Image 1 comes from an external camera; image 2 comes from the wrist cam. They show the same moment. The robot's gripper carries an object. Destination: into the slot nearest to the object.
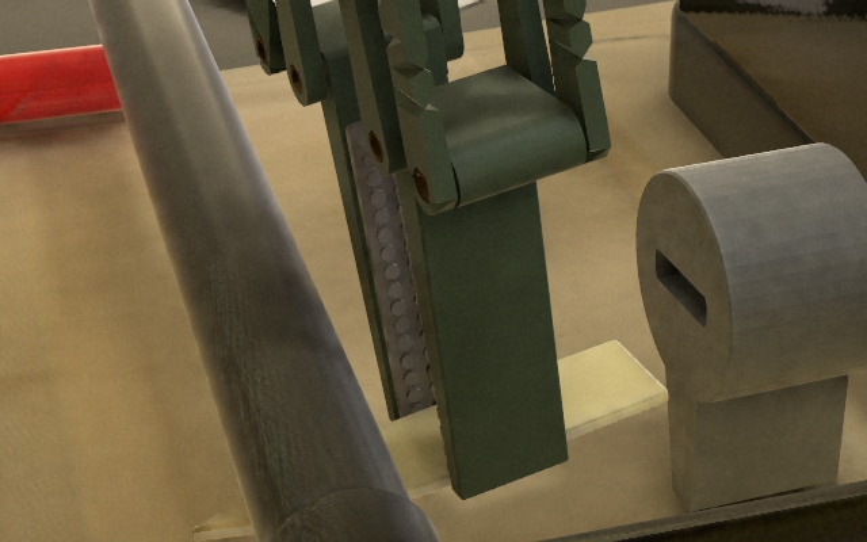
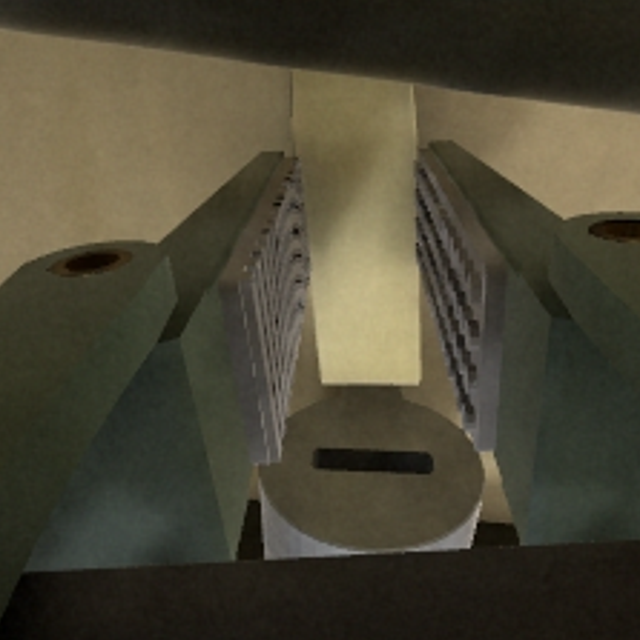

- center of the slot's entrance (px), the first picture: [680, 287]
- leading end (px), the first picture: [643, 369]
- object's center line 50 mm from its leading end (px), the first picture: [424, 451]
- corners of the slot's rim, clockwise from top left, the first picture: [655, 246], [706, 299], [706, 330], [655, 276]
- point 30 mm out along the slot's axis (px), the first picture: [542, 313]
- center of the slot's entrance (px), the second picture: [372, 460]
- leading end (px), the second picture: [371, 382]
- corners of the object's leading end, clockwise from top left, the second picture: [323, 379], [420, 377], [420, 385], [321, 387]
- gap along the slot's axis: 9 mm
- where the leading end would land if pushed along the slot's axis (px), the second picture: [368, 411]
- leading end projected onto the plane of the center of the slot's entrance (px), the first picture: [681, 361]
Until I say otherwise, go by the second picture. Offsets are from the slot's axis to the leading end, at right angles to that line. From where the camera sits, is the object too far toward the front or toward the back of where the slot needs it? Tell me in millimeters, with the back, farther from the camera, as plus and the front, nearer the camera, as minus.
+17 mm
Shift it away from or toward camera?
Toward
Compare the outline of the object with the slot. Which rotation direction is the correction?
Counterclockwise
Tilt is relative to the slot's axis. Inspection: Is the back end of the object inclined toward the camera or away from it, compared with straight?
The back end is inclined 6° away from the camera.
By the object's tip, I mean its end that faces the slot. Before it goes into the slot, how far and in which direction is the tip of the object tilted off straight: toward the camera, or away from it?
6° toward the camera
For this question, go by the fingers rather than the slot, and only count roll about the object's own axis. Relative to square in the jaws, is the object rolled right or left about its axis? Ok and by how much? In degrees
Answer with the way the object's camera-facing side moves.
left, 5°
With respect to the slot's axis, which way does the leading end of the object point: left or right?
right
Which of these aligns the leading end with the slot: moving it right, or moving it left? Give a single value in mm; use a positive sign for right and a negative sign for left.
2
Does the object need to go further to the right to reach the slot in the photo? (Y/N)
Y
